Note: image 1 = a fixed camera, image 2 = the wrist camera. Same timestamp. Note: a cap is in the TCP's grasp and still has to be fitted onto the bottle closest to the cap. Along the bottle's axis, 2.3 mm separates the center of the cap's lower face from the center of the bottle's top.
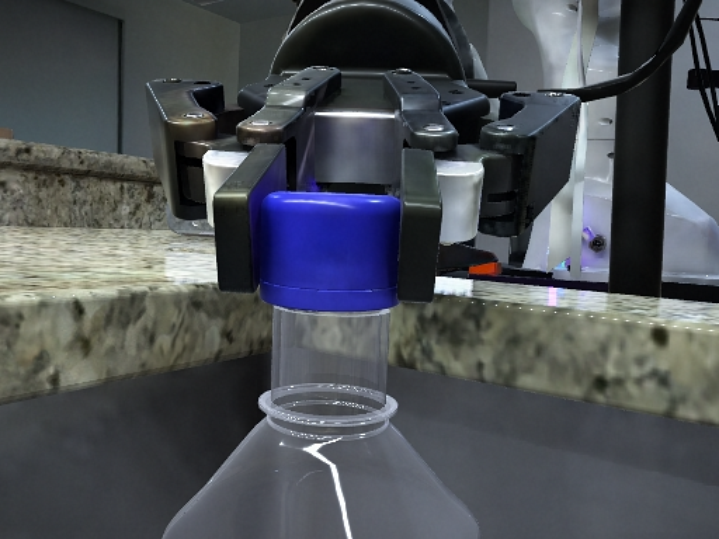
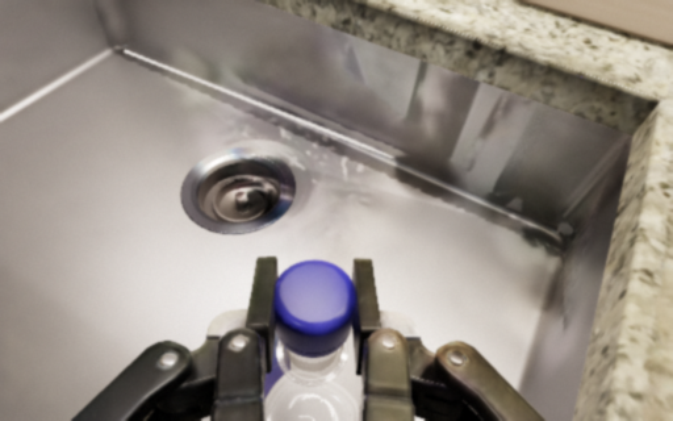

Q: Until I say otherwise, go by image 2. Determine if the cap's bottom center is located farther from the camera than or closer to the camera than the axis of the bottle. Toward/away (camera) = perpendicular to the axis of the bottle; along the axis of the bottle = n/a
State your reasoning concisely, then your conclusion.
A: Image 2: bottom at [313, 320], bottle at [313, 330]
Image 1: bottom at [330, 298], bottle at [332, 307]
Let g be the gap along the axis, d the offset away from image 2's camera, and s the offset to the right in image 2
s ≈ 0.1 mm
In image 2 it looks 3.6 mm out along the axis: 0.37 g + 0.93 d = 3.6
In image 1 it looks 1.9 mm out along the axis: 0.99 g - 0.13 d + 0.01 s = 1.9
Solving: g = 2.3 mm, d = 3.0 mm
=> farther

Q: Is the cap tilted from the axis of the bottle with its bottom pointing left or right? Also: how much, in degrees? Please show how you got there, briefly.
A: Bottom at [313, 320]
20 mm back along its center line: [314, 294]
If it were straight, that would be at [314, 297]
The difference has a component of 0.5 px right
At about 2.84 px/mm, that's 0.5 / 2.84 = 0.2 mm
Its tail end leans asin(0.2 / 20) = 1° that way, so its bottom points left
=> left, 1°

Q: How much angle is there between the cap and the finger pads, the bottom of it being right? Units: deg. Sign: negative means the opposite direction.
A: 0

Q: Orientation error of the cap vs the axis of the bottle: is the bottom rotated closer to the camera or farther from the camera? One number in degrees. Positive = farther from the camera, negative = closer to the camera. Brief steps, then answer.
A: If it were straight, the cap would be seen about 23° from end-on
It's seen about 26° from end-on
Its tail end leans 26 - 23 = 3° farther from the camera, so its bottom points closer to the camera
=> -3
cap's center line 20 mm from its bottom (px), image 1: [333, 204]
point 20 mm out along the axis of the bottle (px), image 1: [336, 215]
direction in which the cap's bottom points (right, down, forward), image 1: [-0.04, 0.99, 0.13]
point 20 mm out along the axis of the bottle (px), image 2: [313, 308]
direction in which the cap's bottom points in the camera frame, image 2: [-0.06, 0.65, 0.76]
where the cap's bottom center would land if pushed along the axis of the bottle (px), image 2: [313, 322]
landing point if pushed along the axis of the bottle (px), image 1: [330, 309]
